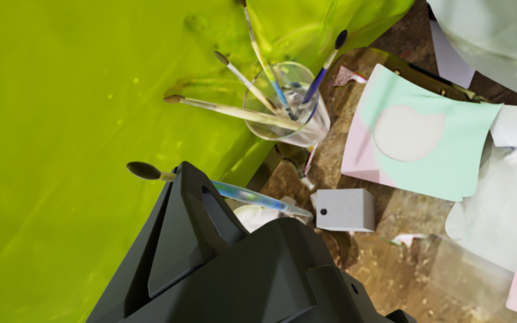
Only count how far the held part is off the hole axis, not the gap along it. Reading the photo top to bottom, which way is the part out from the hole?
Toward the bottom
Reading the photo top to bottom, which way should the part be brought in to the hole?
Toward the top
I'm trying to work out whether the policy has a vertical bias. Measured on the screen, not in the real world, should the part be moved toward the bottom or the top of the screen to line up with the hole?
Top
